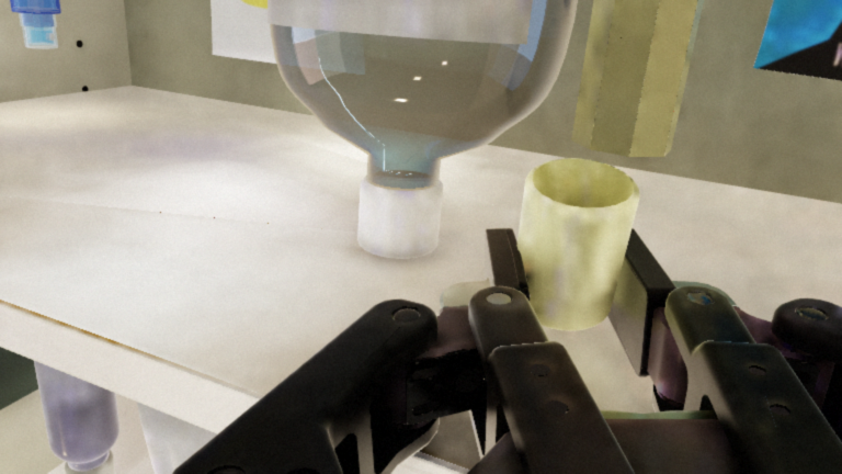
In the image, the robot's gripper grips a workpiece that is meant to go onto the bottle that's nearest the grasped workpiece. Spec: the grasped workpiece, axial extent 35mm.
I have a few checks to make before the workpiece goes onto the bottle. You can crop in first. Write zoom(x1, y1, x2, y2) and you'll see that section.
zoom(460, 60, 750, 350)
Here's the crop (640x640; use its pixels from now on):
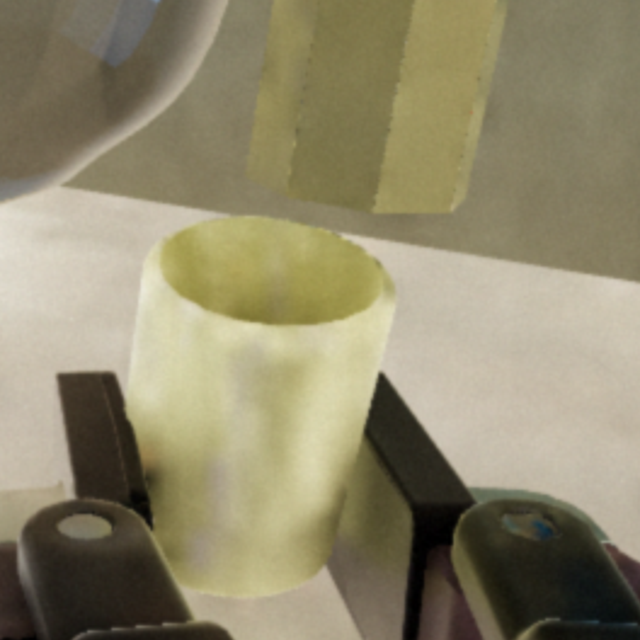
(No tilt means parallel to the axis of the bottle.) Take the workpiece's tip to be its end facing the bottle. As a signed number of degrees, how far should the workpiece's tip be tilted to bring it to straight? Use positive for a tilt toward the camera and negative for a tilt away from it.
-14°
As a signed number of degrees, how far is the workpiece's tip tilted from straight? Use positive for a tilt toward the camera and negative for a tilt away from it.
+14°
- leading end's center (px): (269, 267)
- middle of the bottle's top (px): (354, 187)
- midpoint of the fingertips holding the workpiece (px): (209, 445)
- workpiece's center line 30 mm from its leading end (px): (232, 501)
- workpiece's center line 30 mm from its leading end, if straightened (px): (224, 534)
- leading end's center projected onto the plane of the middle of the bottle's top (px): (284, 179)
